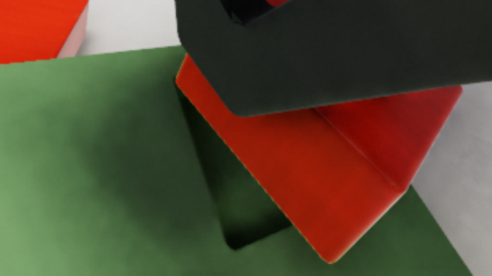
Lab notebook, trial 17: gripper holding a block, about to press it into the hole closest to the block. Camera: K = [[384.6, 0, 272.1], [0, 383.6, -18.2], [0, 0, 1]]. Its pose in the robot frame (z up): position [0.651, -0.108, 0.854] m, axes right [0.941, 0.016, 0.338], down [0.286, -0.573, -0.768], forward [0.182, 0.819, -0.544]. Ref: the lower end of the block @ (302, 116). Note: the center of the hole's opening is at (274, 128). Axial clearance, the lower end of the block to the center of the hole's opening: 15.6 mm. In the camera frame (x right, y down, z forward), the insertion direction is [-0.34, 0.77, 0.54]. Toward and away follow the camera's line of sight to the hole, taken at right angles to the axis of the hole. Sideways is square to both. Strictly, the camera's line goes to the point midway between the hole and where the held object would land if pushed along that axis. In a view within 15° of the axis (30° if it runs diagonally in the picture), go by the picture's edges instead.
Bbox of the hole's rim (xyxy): [170, 54, 383, 253]
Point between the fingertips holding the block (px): (289, 35)
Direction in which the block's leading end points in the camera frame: [-0.41, 0.80, 0.43]
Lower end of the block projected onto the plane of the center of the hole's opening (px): (270, 164)
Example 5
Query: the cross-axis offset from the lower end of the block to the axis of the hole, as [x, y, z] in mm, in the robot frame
[0.7, 7.8, 0.0]
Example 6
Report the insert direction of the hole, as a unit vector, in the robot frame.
[0.00, 0.00, -1.00]
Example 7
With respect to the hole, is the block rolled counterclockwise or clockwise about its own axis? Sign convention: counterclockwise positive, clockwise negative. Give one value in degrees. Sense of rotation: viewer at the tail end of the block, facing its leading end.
20
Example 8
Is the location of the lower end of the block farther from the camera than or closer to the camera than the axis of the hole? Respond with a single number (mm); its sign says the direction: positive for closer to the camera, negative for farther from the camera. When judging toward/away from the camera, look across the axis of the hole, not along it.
7.2
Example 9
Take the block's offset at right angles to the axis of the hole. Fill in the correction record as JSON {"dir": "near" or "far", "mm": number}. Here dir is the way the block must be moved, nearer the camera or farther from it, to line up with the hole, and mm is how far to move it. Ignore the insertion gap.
{"dir": "far", "mm": 7.2}
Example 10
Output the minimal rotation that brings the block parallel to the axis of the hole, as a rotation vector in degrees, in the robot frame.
[7, -5, 0]
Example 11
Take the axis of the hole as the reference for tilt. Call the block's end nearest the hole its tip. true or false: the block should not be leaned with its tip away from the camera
false
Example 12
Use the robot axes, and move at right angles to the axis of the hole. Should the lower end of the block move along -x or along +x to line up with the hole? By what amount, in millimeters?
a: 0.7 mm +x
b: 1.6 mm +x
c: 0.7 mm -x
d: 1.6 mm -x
a
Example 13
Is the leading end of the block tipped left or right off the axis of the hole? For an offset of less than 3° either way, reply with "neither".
neither
